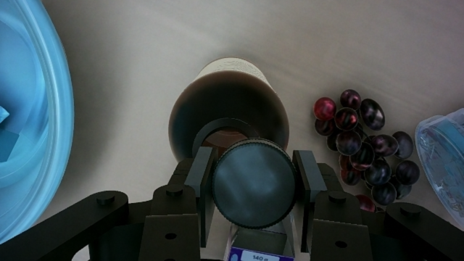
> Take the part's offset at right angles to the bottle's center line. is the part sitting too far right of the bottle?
yes
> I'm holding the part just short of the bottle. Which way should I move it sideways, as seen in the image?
Left.
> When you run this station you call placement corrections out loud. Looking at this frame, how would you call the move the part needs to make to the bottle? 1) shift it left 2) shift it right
1
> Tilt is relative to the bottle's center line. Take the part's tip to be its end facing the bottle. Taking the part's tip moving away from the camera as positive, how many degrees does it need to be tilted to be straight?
-12°
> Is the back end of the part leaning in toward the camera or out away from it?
toward
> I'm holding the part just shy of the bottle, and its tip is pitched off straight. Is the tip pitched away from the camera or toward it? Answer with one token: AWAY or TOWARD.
AWAY
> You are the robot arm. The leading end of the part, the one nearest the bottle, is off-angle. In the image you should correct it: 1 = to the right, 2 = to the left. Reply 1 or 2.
2
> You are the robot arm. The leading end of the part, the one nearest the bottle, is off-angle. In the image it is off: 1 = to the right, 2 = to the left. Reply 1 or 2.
1
